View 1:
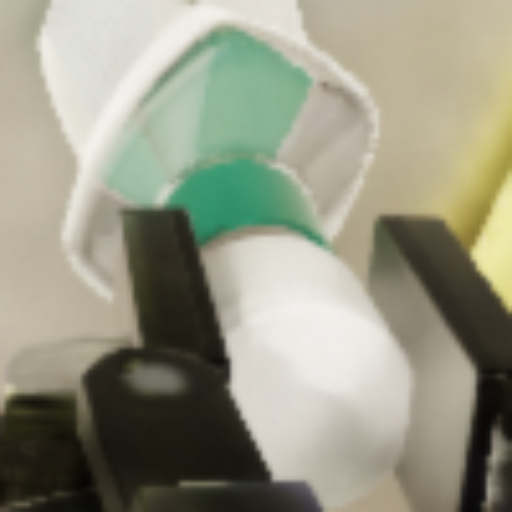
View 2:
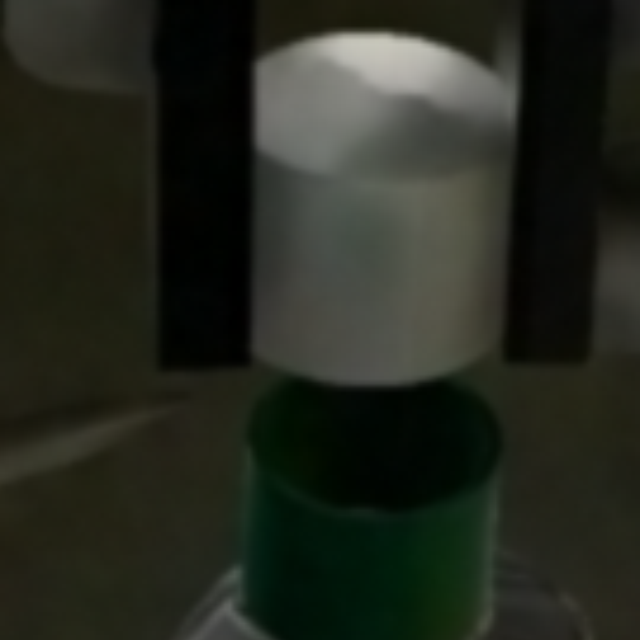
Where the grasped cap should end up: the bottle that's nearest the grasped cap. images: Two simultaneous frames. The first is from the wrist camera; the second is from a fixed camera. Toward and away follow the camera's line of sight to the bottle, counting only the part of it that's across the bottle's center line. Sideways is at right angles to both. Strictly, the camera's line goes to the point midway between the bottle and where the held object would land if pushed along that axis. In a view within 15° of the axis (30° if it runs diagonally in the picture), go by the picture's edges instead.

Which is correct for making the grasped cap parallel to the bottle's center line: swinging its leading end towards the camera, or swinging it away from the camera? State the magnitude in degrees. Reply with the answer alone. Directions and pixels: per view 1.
6 degrees towards
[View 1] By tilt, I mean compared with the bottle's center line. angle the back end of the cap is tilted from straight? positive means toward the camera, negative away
+6°
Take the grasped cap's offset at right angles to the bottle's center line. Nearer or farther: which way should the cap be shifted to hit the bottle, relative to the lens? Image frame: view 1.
Farther
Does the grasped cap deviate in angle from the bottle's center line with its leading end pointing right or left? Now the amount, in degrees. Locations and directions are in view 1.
3 degrees left
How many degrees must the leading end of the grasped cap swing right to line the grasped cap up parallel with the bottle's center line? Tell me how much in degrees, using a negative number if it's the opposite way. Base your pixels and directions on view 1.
3
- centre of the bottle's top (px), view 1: (257, 296)
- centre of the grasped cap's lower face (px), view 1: (264, 335)
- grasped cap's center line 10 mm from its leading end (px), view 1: (283, 374)
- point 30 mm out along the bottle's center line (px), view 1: (307, 444)
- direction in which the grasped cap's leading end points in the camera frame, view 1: [-0.01, -0.29, 0.96]
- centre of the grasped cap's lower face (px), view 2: (362, 305)
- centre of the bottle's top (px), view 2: (374, 436)
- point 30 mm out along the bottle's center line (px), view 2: (391, 144)
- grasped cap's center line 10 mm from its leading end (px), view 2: (368, 199)
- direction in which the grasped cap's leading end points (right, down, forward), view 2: [-0.04, 0.83, 0.55]
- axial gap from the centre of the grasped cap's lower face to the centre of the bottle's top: 12.2 mm
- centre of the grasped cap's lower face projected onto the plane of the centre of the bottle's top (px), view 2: (356, 421)
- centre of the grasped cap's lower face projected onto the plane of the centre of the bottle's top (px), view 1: (246, 281)
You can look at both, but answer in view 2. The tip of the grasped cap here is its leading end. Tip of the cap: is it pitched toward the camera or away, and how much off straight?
Toward, 6°
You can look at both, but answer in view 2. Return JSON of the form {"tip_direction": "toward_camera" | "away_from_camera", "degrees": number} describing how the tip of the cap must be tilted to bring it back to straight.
{"tip_direction": "away_from_camera", "degrees": 6}
